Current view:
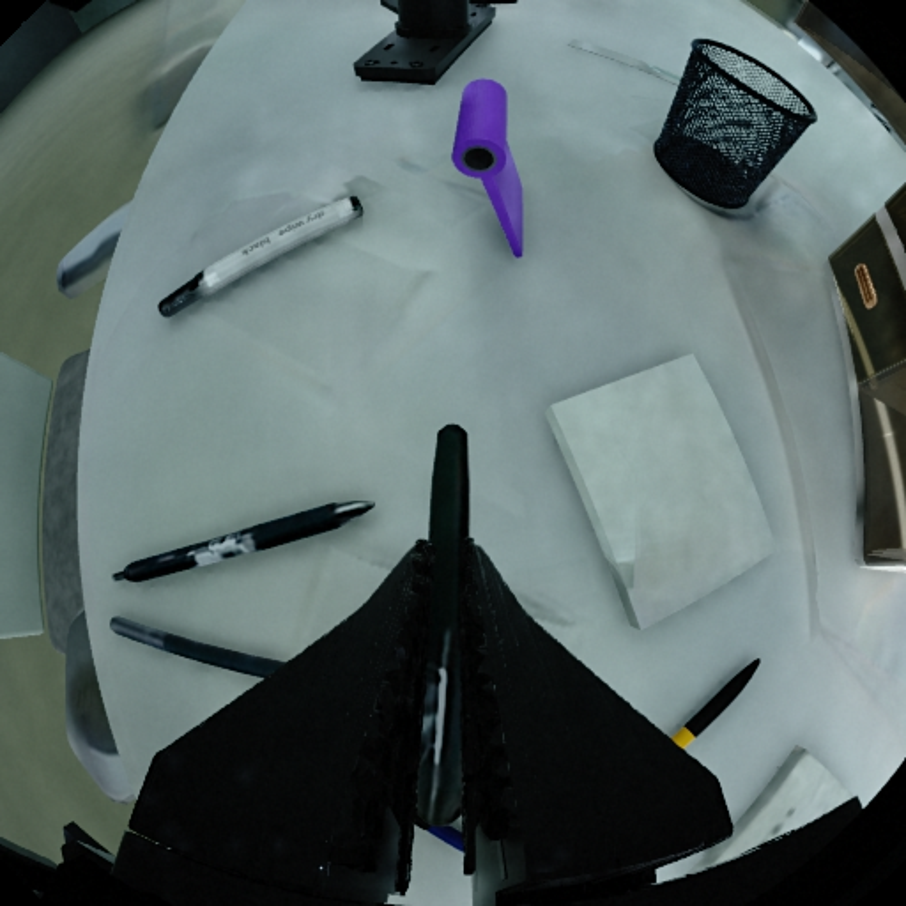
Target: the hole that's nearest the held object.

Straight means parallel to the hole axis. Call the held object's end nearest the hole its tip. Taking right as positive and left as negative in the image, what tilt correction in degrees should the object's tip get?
3°
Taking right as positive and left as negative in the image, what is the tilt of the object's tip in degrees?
-3°
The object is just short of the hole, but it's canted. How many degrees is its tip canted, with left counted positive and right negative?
+3°
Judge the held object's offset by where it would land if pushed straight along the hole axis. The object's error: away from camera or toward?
Away from the camera.
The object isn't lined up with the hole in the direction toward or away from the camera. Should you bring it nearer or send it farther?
Nearer
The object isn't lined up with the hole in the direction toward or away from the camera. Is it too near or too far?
Too far
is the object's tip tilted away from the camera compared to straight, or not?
yes
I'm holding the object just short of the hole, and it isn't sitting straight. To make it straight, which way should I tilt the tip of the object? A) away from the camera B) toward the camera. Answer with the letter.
B
